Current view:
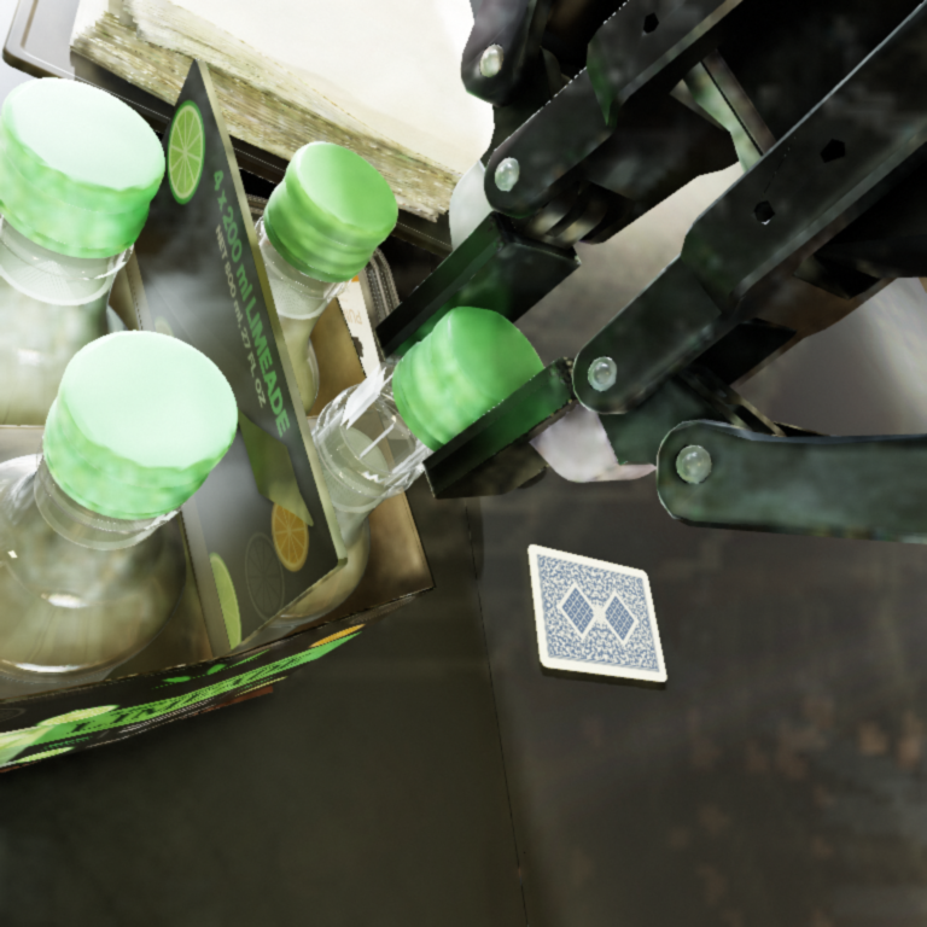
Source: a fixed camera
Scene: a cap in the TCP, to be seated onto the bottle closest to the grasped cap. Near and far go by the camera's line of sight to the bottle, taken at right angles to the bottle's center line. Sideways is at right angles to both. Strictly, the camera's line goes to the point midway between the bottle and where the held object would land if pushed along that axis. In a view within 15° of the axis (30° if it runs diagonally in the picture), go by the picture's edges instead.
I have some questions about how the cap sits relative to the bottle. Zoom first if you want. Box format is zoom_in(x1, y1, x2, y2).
zoom_in(330, 310, 520, 500)
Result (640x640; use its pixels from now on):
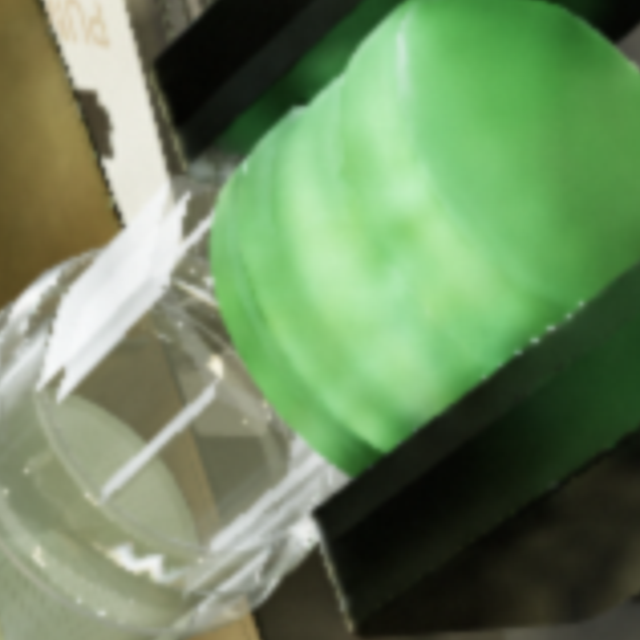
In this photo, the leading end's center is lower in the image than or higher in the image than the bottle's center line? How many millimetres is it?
Lower, 4.7 mm
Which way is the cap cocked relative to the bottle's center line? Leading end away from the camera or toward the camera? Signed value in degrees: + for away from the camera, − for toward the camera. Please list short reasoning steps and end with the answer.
If it were straight, the cap would be seen about 47° from end-on
It's seen about 52° from end-on
Its rear end leans 52 - 47 = 5° away from the camera, so its leading end points toward the camera
Final answer: -5
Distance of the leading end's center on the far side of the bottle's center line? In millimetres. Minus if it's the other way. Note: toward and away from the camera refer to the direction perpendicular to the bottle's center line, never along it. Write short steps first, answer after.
Leading end at x=383, y=327, bottle at x=295, y=299
Gap along the axis ≈ 2.8 mm
Pushed straight on, it lands at x=357, y=351
Its miss has a component of 11.2 px away from the camera
Scale that way ≈ 11.66 px/mm
Offset = 11.2 / 11.66 = 1.0 mm
Final answer: 1.0
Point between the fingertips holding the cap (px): x=356, y=364
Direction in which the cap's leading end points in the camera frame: [-0.62, 0.46, 0.63]
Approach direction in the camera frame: [-0.57, 0.43, 0.70]
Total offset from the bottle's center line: 4.8 mm
